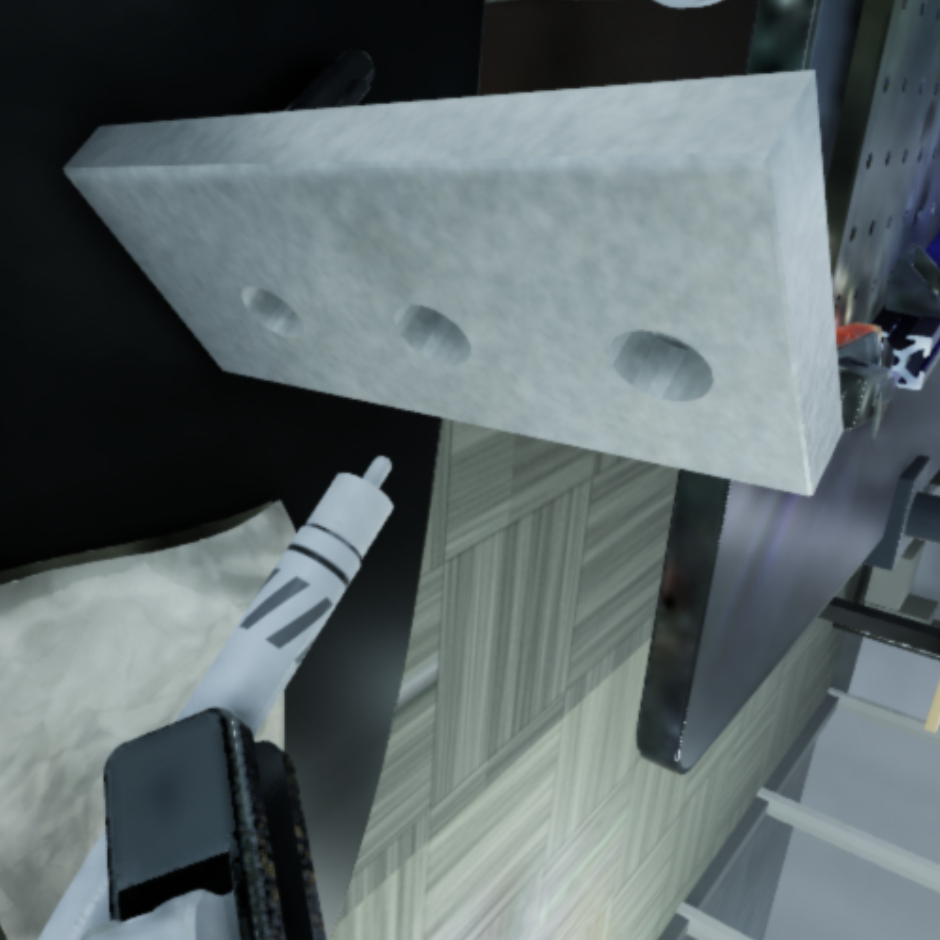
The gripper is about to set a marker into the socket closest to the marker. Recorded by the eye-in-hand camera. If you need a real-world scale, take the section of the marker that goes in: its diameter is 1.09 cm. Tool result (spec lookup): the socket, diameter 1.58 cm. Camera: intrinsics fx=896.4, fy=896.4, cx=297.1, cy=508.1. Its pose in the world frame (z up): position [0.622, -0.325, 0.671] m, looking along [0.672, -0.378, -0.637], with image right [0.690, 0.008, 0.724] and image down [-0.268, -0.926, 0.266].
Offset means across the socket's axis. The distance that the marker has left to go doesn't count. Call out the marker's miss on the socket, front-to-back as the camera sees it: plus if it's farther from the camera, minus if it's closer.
-2.5 mm
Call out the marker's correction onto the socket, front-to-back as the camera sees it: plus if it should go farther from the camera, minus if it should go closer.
+2.5 mm
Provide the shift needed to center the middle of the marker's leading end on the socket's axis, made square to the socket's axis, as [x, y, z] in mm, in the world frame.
[-0.9, 1.0, -5.6]
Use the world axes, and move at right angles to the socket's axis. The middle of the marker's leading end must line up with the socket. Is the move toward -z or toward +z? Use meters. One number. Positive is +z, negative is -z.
-0.0056
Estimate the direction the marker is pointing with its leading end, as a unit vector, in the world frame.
[0.76, 0.65, -0.01]
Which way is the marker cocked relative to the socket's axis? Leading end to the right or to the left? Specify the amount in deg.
0°
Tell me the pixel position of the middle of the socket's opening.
(432, 335)
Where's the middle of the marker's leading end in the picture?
(386, 458)
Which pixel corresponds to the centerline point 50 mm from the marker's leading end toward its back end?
(226, 710)
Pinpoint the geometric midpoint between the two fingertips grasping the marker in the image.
(200, 753)
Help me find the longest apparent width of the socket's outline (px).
86 px
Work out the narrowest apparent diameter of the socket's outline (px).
44 px
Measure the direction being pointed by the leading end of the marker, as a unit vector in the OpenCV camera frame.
[0.53, -0.80, 0.27]
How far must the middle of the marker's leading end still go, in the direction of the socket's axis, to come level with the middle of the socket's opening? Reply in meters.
0.0260 m
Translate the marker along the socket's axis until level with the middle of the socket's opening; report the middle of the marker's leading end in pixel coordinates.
(460, 344)
